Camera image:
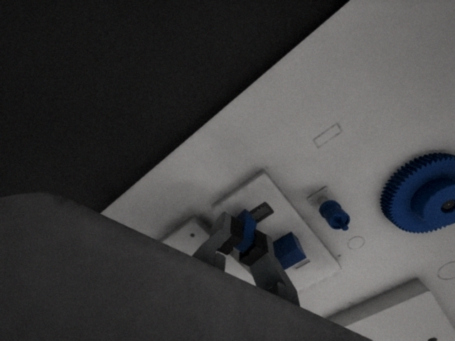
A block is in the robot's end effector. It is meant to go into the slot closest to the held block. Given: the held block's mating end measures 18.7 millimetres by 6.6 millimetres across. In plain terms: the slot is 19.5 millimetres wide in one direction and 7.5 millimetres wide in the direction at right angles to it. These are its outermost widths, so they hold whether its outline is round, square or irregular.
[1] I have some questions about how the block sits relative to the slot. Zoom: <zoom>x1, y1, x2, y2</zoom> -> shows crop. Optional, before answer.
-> <zoom>180, 170, 290, 280</zoom>
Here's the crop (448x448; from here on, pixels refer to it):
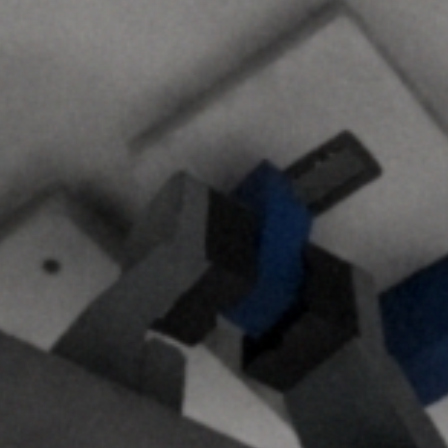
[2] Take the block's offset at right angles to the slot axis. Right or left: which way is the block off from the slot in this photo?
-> It's off to the left.
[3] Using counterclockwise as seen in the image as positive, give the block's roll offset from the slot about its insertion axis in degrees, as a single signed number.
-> 10.3
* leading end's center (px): (243, 200)
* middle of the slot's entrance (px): (312, 185)
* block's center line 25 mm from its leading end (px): (255, 299)
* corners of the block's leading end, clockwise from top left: (197, 223), (265, 157), (291, 177), (223, 241)
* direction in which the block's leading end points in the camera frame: [-0.01, -0.38, 0.92]
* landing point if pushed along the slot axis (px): (243, 190)
